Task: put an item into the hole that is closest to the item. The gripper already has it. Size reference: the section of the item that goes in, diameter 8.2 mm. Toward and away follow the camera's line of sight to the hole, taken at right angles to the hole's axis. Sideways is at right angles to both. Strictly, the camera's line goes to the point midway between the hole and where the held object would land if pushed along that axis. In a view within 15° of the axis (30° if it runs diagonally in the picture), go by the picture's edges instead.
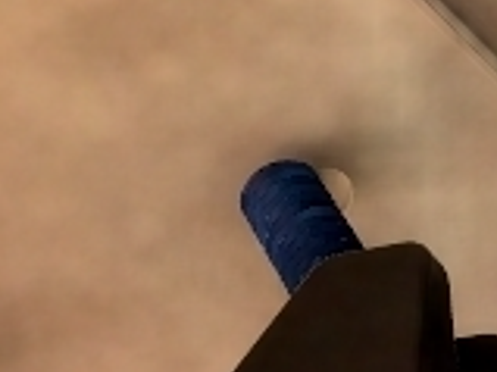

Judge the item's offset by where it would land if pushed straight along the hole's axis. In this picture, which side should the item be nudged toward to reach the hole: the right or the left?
It should be nudged toward the right.

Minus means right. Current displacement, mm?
2.1 mm

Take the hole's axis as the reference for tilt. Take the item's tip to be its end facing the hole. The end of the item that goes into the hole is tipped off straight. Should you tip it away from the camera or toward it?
toward

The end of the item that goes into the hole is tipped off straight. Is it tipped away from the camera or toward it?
away

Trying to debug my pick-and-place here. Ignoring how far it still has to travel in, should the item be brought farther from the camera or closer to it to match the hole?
Farther

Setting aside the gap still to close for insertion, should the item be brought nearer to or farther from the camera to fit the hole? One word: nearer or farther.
farther
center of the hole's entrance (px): [310, 204]
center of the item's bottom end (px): [278, 191]
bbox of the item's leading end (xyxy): [239, 156, 317, 226]
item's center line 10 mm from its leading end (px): [315, 252]
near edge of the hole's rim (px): [295, 178]
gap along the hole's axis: 2.0 mm
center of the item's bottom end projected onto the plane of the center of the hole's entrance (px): [271, 179]
